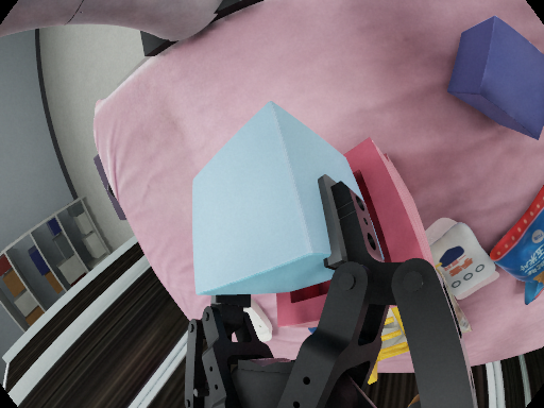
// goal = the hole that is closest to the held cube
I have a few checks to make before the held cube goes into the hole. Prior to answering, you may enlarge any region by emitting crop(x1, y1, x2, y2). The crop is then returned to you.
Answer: crop(150, 40, 460, 350)
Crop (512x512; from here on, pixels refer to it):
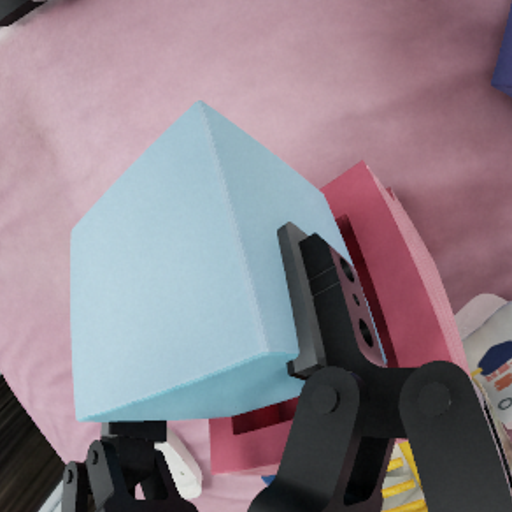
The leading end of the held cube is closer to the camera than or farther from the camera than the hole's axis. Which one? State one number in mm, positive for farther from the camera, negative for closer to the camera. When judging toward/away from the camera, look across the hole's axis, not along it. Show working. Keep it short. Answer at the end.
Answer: Leading end at (278, 309), hole at (293, 326)
Gap along the axis ≈ 7.4 mm
Pushed straight in, it lands at (288, 315)
Its miss has a component of 8.7 px farther from the camera
Scale that way ≈ 1.87 px/mm
Offset = 8.7 / 1.87 = 4.7 mm
Final answer: 4.7
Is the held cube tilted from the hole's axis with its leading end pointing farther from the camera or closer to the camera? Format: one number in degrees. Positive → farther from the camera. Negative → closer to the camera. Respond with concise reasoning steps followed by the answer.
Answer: Leading end at (278, 309)
50 mm back along its center line: (184, 283)
If it were straight, that would be at (180, 258)
The difference has a component of 12.5 px closer to the camera
At about 1.71 px/mm, that's 12.5 / 1.71 = 7.3 mm
Its tail end leans asin(7.3 / 50) = 8° that way, so its leading end points farther from the camera
Final answer: 8
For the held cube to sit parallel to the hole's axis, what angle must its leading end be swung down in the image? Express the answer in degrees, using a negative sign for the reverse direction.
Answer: 7
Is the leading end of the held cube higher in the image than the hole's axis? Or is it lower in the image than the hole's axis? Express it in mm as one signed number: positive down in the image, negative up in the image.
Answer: -3.1
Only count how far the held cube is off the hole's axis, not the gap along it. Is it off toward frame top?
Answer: Yes
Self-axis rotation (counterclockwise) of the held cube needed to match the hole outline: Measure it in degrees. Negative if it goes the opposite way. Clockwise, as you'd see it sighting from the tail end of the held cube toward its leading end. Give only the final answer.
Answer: 1
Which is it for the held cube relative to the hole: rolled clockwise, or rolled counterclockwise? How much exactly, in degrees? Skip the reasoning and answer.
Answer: 1 degree clockwise
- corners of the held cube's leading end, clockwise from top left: (201, 272), (324, 193), (388, 363), (229, 417)
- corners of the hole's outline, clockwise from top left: (221, 290), (346, 212), (402, 380), (232, 436)
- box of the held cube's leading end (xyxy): [201, 193, 388, 417]
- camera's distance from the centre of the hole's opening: 15.0 cm
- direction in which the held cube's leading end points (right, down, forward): [0.70, 0.23, 0.67]
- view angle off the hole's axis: 39 degrees
